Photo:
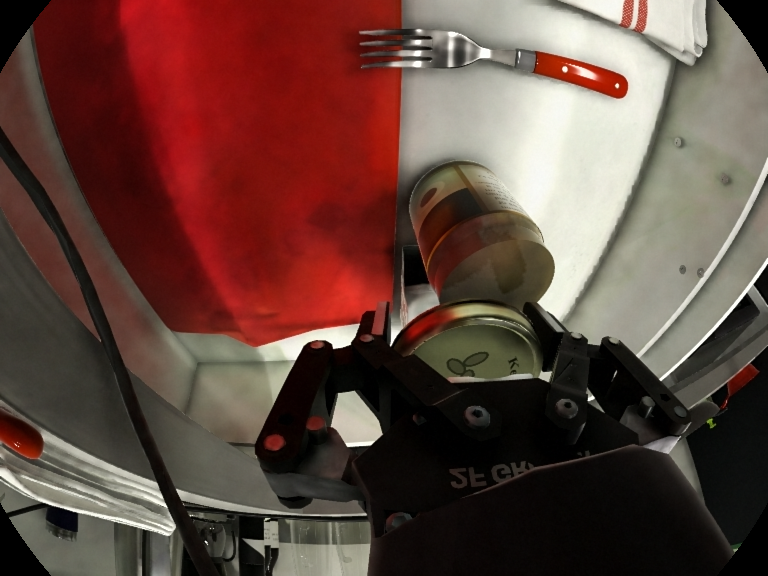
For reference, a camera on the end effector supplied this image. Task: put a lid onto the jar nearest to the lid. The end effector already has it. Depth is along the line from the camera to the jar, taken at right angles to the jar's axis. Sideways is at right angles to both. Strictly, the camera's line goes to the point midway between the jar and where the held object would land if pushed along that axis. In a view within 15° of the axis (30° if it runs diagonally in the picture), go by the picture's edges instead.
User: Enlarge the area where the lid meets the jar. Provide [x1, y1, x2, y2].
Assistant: [230, 110, 640, 520]
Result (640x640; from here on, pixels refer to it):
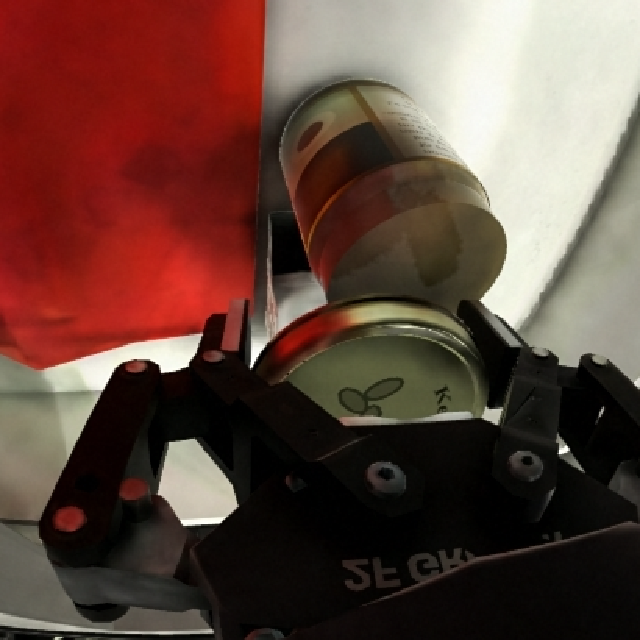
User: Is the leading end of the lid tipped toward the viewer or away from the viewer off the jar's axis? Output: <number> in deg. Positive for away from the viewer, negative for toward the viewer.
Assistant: 19
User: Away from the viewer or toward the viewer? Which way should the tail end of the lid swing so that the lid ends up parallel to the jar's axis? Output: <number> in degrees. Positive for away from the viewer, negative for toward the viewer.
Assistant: 19
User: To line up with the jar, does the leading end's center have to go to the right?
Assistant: yes
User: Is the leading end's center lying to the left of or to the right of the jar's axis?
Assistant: left
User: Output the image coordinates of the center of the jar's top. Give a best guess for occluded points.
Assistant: (421, 280)
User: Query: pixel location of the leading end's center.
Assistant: (366, 396)
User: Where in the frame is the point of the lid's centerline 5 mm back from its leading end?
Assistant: (369, 408)
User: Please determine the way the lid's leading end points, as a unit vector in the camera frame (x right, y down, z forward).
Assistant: [0.04, -0.49, 0.87]
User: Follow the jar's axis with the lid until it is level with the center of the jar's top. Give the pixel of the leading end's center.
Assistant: (342, 313)
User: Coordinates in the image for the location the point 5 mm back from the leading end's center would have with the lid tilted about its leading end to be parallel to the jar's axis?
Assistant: (370, 410)
